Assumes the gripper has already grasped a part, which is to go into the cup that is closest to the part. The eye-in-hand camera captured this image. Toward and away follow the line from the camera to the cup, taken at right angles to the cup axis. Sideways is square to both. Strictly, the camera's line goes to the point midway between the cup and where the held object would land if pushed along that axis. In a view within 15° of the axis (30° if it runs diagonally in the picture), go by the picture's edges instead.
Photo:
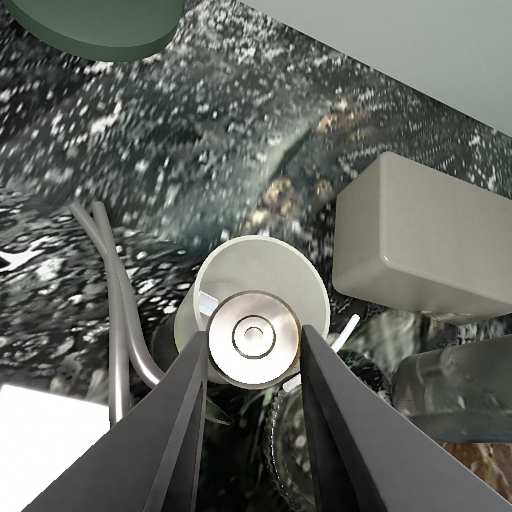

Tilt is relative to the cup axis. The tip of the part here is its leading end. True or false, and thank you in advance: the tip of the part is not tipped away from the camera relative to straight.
False
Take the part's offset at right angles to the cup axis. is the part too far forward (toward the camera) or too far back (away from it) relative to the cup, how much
too far forward, 24 mm
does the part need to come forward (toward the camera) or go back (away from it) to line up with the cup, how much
back, 24 mm
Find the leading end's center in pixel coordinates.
x=253, y=339
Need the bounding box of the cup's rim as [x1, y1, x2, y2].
[198, 239, 326, 373]
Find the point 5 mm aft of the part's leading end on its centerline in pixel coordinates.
x=253, y=337
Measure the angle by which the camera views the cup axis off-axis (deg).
28
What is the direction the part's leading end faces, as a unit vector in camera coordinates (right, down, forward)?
[-0.02, 0.34, 0.94]
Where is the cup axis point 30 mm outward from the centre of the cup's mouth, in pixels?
x=299, y=279
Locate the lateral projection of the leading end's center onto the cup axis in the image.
x=292, y=284
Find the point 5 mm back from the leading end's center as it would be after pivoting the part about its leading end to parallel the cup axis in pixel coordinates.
x=259, y=336
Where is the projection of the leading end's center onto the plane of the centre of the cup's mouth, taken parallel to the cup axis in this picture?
x=230, y=351
